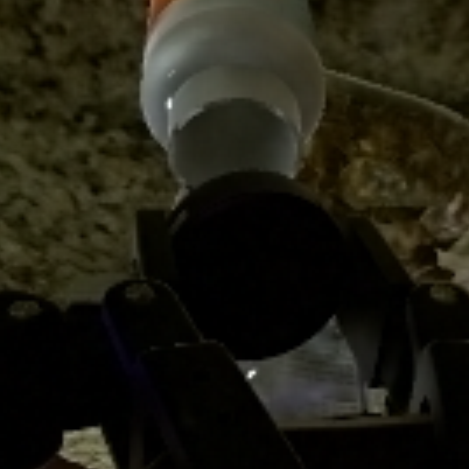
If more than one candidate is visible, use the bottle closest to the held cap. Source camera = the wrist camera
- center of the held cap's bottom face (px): x=245, y=252
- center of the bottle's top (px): x=235, y=154
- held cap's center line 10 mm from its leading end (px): x=254, y=274
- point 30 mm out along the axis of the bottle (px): x=236, y=241
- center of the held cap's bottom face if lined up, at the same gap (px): x=236, y=242
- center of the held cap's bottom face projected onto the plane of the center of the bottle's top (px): x=242, y=164
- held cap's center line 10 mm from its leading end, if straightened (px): x=245, y=287
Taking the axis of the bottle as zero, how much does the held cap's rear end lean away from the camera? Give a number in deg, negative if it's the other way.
-19
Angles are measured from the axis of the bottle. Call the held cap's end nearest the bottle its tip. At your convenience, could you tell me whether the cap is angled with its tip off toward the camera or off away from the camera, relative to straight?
Away
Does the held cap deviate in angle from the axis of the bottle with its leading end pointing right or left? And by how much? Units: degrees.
10 deg left
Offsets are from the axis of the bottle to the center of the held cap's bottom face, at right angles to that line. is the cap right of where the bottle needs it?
yes
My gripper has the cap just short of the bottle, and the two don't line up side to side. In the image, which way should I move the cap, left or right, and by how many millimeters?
Left, 1.8 mm
